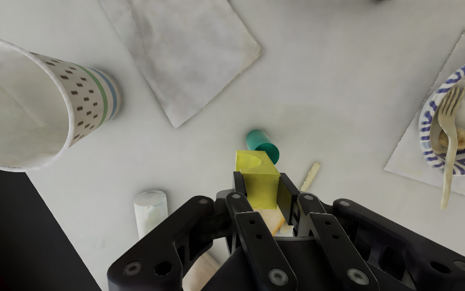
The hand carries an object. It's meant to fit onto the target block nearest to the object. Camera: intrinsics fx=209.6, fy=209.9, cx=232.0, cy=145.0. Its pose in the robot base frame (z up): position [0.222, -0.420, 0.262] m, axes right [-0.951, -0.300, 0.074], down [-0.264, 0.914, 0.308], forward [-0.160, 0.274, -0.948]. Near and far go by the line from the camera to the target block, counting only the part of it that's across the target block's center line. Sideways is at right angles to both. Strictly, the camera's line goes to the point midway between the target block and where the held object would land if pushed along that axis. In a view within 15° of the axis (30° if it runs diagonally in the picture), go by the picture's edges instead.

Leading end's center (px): (249, 163)
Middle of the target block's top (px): (266, 156)
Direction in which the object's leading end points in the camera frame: [-0.05, -0.27, 0.96]
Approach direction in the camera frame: [-0.07, -0.31, 0.95]
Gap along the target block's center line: 4 mm
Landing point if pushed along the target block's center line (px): (249, 162)

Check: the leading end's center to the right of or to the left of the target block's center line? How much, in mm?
19 mm left

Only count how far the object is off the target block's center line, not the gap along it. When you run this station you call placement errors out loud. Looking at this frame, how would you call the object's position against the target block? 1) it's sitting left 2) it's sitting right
1

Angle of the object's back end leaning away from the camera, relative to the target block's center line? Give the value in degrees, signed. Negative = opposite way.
-3

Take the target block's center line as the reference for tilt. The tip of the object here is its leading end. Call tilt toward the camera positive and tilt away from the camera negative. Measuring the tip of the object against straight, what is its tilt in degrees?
-3°

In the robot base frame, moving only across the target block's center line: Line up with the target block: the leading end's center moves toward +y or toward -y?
-y

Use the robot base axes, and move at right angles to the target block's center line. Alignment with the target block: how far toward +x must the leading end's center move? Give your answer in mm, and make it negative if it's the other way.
-15

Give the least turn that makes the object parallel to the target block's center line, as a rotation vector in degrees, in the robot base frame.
[-2, -2, 0]

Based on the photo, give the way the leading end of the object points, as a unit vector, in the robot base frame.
[-0.04, 0.03, -1.00]

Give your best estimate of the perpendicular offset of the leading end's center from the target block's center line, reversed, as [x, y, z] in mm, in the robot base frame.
[-15.1, -11.7, 0.0]
